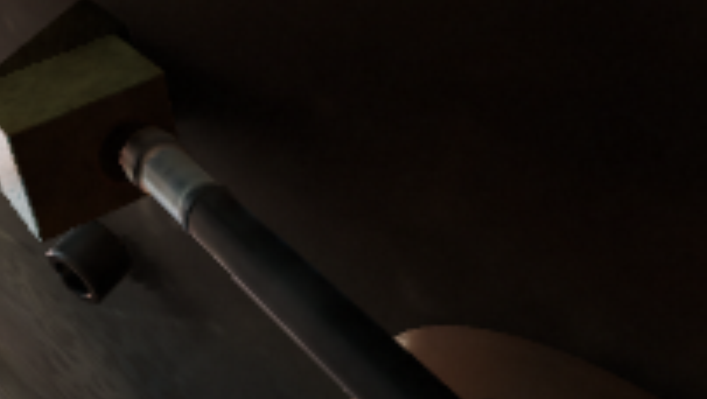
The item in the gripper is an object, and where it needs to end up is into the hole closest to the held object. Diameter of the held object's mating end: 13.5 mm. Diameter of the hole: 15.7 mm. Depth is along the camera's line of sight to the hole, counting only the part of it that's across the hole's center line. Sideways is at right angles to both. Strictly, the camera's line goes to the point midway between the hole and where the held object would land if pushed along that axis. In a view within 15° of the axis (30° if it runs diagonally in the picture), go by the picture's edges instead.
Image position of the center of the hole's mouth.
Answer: (130, 152)

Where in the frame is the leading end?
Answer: (145, 152)

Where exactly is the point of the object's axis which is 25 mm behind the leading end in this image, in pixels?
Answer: (197, 201)

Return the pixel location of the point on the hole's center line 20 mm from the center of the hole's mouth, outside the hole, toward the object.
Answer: (168, 189)

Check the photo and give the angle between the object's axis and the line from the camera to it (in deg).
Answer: 35.7

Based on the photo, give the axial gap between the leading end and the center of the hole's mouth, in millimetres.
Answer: 6.8

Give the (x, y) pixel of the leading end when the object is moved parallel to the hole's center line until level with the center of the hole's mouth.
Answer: (132, 140)

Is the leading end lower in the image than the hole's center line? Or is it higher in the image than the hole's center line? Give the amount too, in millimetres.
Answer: 2.4 mm higher

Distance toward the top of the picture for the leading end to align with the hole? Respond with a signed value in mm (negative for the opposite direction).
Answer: -2.4

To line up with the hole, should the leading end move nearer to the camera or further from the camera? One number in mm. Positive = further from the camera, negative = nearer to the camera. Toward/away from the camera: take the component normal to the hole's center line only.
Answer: +1.8

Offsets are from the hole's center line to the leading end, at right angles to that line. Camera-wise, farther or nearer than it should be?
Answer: Nearer

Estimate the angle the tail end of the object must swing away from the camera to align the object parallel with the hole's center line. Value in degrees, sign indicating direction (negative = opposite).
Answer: +0.3
